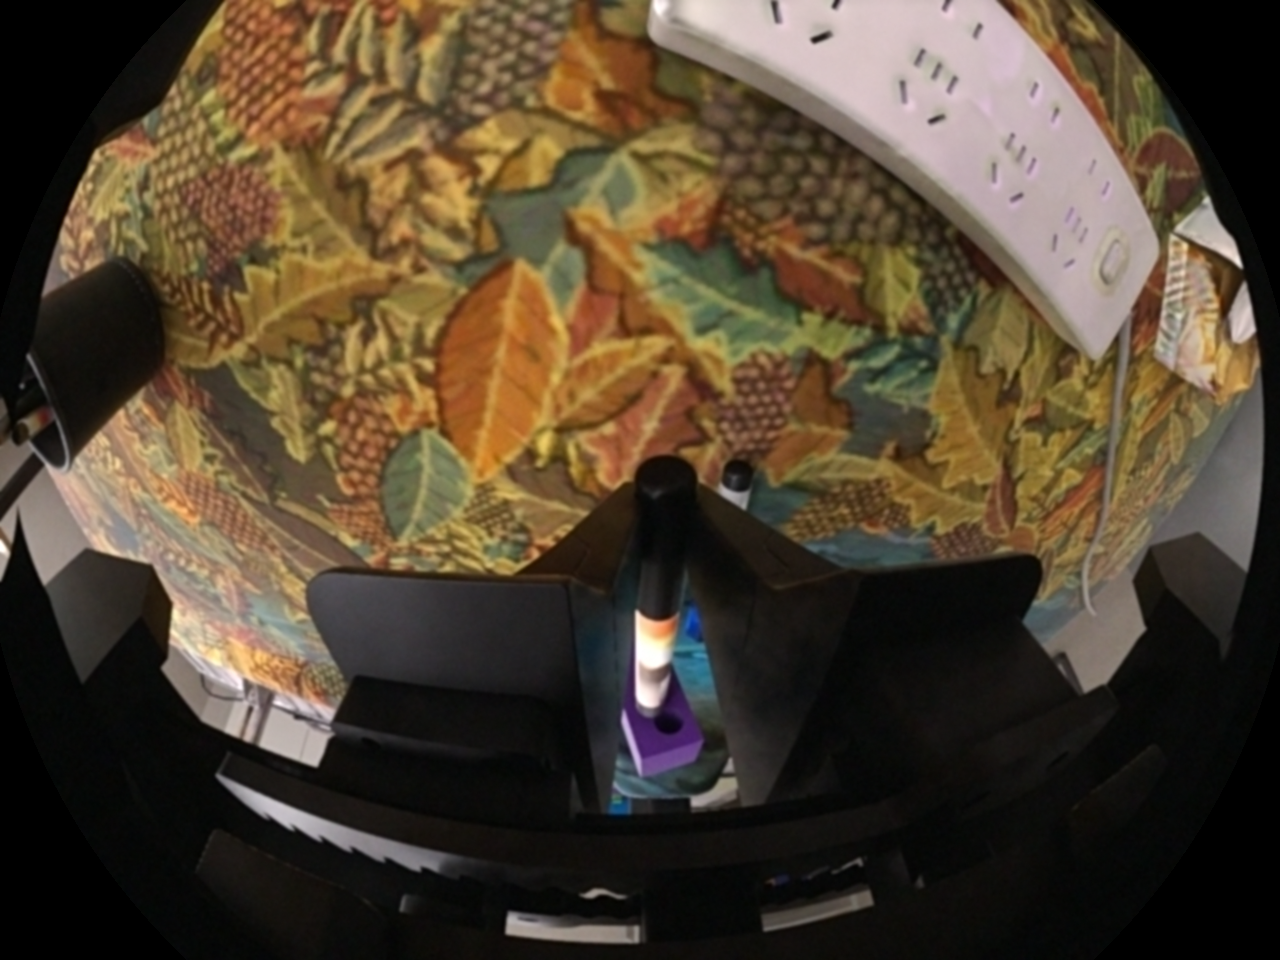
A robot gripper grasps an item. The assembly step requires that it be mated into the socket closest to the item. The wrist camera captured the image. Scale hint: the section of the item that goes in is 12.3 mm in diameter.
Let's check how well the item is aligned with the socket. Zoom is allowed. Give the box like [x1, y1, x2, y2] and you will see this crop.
[580, 650, 700, 770]
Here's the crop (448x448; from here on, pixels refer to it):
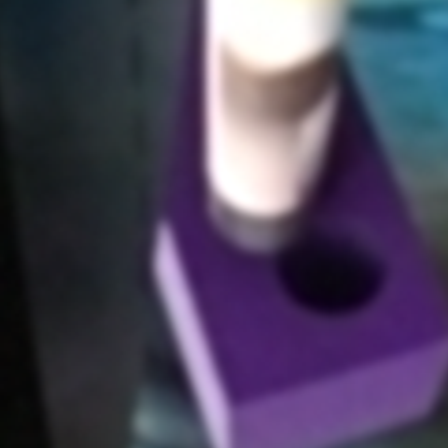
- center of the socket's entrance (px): x=332, y=263
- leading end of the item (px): x=262, y=209
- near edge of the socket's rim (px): x=327, y=315
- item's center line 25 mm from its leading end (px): x=268, y=129
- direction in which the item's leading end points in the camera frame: [-0.01, 0.75, 0.66]
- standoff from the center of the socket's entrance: 1.9 mm
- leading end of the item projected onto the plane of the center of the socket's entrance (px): x=262, y=215
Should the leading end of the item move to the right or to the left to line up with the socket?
right
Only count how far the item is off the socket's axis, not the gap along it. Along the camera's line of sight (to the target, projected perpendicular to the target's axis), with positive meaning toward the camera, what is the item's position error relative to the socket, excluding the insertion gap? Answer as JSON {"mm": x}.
{"mm": -5.3}
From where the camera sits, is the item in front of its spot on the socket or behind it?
behind
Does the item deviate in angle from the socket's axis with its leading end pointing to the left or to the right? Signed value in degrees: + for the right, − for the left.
-1
